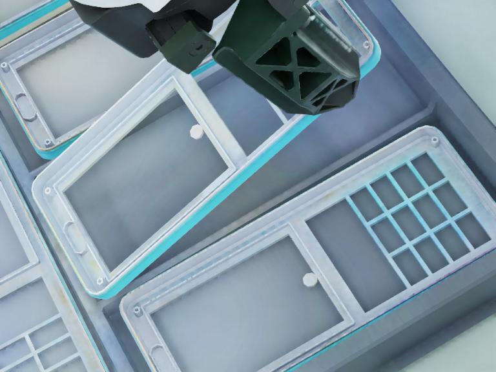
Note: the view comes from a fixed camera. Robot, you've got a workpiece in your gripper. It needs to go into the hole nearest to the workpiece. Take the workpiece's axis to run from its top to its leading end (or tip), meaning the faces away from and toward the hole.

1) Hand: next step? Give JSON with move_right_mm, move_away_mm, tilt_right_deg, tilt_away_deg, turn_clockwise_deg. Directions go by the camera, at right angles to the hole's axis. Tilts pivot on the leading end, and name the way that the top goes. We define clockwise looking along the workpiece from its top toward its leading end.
{"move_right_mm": 6.2, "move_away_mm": 8.8, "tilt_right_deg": 22, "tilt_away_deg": 5, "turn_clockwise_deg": 0}
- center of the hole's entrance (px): [226, 141]
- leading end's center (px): [203, 127]
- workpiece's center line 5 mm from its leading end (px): [196, 123]
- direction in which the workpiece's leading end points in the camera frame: [0.47, 0.24, 0.85]
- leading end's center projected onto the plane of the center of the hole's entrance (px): [218, 166]
